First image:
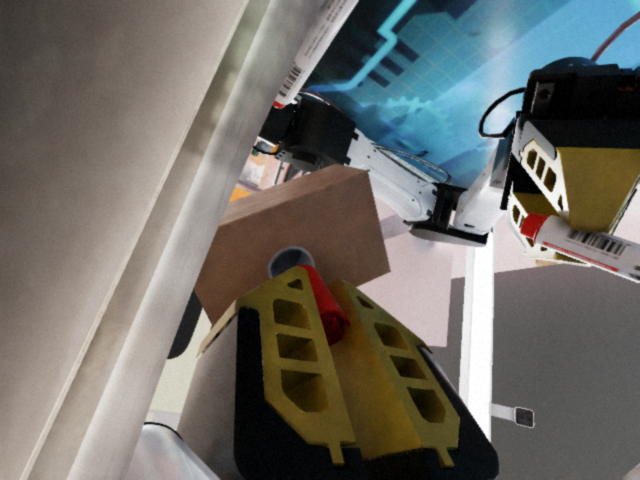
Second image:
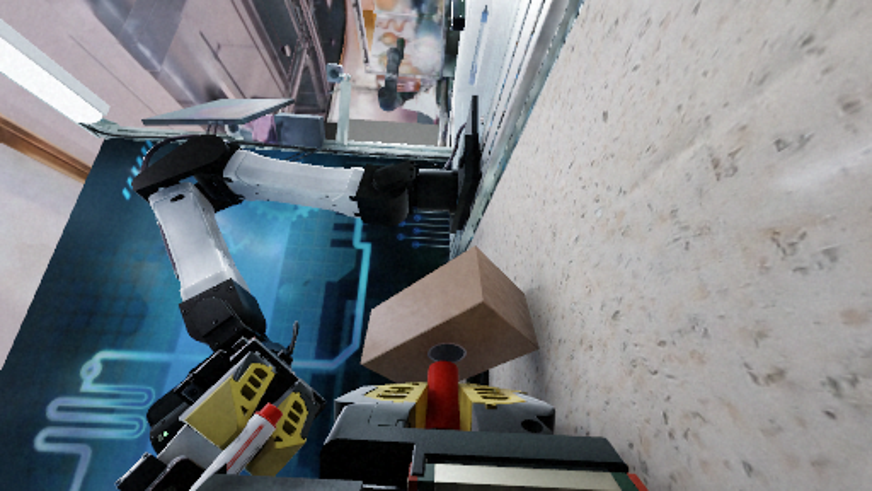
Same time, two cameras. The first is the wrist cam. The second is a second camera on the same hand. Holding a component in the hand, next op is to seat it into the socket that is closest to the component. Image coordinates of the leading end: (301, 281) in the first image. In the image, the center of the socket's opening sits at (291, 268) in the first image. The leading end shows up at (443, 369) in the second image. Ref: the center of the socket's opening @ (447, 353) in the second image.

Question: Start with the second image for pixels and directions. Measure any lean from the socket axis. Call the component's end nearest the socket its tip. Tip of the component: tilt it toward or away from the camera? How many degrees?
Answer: Toward, 5.3°
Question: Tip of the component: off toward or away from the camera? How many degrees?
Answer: Away, 5.3°
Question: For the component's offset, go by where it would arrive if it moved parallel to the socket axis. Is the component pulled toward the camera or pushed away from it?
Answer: pulled
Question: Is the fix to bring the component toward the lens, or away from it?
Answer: Away from the lens, 1.1 mm.
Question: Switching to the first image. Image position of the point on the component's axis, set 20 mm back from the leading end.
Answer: (314, 308)
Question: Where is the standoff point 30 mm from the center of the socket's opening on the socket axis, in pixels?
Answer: (311, 300)
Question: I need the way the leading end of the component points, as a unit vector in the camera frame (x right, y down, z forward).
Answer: [-0.30, -0.38, 0.88]
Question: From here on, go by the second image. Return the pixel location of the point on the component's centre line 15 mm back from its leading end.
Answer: (443, 397)
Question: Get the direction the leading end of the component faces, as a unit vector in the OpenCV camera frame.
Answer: [0.04, -0.57, 0.82]
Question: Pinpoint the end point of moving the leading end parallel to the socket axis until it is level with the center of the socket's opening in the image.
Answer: (443, 352)
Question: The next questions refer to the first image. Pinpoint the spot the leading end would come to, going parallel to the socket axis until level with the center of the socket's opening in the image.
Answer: (295, 271)
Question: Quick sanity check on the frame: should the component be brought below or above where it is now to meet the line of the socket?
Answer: Above
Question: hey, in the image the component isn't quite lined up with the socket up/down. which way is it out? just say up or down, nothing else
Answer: down
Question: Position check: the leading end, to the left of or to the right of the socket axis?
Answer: Right
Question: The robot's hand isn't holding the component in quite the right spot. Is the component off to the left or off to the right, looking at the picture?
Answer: It's off to the right.
